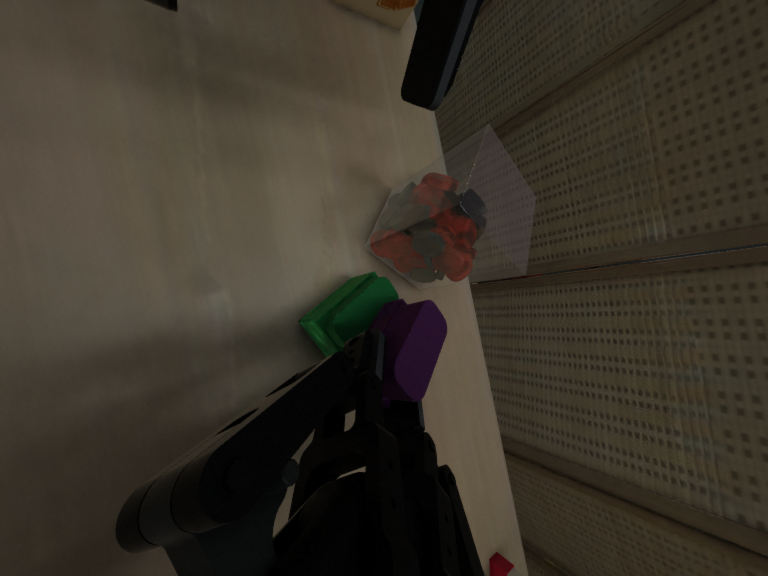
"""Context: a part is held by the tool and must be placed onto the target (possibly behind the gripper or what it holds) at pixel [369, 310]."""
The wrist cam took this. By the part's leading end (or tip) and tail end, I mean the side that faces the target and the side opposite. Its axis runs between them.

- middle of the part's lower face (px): (377,349)
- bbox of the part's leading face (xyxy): [337, 302, 406, 406]
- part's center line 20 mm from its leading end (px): (399,347)
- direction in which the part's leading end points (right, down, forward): [-0.71, 0.23, 0.67]
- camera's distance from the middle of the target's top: 17.6 cm
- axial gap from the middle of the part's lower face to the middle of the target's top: 8 mm
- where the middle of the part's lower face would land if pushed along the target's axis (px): (370,348)
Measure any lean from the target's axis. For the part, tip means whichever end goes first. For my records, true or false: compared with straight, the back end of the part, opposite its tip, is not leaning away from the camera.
False
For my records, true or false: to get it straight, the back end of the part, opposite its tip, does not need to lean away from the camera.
True
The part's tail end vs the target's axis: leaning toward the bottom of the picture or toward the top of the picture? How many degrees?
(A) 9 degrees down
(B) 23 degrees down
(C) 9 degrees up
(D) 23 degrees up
C
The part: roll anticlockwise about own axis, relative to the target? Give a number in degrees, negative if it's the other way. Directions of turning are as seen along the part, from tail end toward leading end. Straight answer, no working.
+5
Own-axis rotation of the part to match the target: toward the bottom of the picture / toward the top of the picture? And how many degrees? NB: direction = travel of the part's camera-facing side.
up, 5 degrees
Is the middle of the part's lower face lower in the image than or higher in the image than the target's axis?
lower
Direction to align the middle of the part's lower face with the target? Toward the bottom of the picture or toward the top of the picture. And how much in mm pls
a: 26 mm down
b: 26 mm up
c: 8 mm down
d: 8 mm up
b
